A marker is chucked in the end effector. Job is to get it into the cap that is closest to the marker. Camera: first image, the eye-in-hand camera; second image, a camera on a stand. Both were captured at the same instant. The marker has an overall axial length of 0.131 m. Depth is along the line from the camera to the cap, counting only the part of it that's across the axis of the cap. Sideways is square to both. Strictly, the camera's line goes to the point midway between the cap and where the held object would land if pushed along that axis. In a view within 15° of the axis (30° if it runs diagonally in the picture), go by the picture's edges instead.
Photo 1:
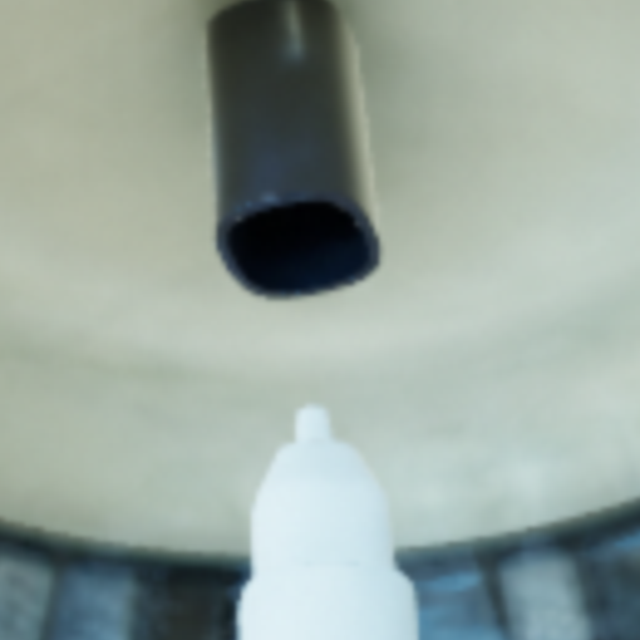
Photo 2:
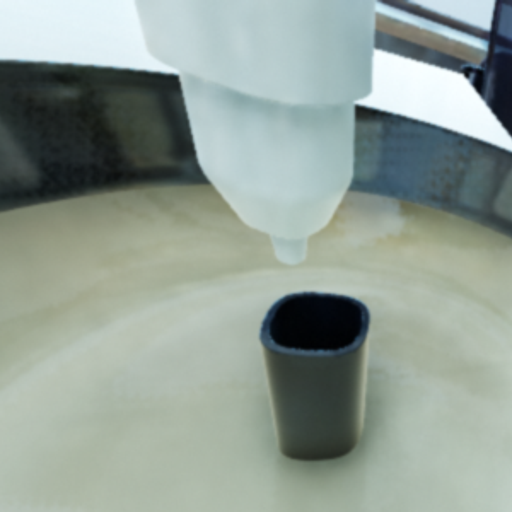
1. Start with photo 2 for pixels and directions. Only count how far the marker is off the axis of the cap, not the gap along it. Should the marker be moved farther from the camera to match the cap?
Yes
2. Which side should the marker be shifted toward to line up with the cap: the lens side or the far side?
the far side
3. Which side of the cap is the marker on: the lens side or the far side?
the lens side
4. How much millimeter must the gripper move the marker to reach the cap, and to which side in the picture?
3.4 mm to the right
